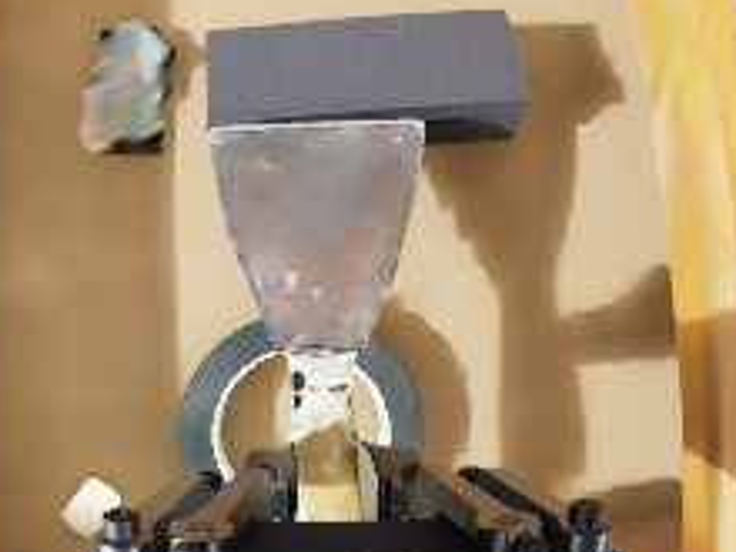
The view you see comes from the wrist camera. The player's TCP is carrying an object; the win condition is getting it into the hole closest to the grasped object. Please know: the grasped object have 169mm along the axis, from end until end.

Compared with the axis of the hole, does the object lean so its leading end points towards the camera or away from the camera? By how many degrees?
towards, 8.2°
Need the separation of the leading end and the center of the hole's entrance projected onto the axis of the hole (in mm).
10.9 mm
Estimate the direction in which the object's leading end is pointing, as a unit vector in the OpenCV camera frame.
[-0.03, -0.96, 0.26]
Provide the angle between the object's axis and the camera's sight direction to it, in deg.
66.9°
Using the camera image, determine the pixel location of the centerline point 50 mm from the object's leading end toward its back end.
(321, 267)
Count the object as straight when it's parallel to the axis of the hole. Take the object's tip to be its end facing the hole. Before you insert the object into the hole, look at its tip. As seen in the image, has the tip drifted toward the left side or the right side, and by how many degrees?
The right side, 3.4 degrees
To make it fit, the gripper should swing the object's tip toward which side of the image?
Left
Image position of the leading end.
(315, 122)
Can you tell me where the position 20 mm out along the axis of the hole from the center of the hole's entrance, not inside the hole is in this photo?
(368, 174)
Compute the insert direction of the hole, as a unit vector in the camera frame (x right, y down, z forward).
[-0.07, -0.91, 0.40]
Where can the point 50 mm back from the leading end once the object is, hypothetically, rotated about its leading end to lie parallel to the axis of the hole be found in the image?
(329, 260)
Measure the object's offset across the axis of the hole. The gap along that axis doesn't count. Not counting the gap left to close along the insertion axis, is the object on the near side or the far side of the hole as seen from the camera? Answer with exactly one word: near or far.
near
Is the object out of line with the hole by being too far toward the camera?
Yes
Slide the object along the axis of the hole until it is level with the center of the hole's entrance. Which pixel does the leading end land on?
(312, 95)
